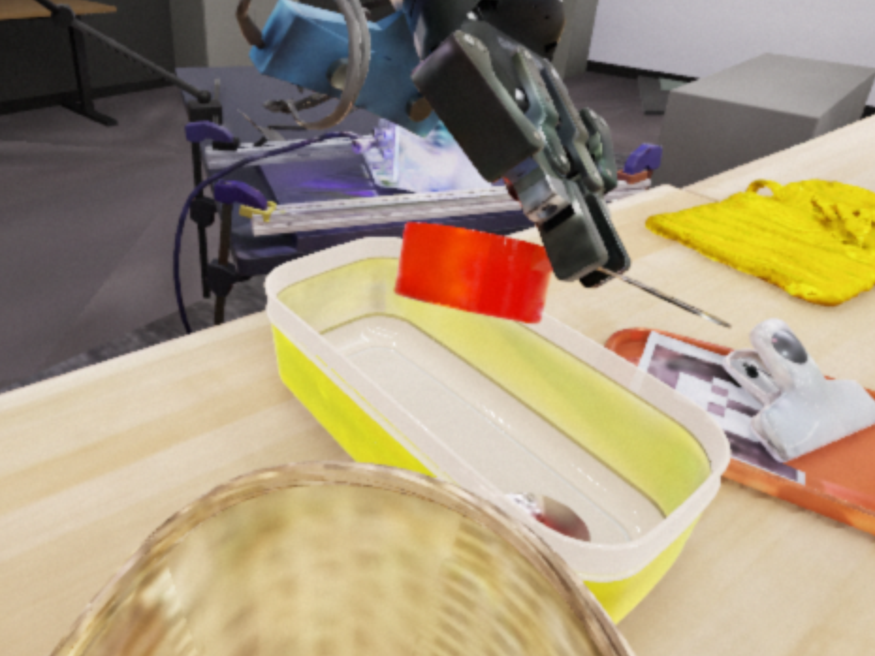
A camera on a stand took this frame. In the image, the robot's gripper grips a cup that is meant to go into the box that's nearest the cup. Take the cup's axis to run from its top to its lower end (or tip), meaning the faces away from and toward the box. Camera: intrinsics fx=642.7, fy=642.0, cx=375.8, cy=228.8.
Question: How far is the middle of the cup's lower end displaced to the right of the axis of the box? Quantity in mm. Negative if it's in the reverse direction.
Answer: 0.4

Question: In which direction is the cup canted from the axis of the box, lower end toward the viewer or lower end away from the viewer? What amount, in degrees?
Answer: toward, 30.2°

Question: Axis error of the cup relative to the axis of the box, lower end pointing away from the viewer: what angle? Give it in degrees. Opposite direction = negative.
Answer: -30.2

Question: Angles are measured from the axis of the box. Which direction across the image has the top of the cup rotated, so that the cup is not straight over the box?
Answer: Right
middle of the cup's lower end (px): (465, 309)
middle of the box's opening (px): (460, 343)
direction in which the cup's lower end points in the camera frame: [-0.20, 0.98, -0.07]
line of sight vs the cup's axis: 88.4°
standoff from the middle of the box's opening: 20.0 mm
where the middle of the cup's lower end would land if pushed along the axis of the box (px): (461, 343)
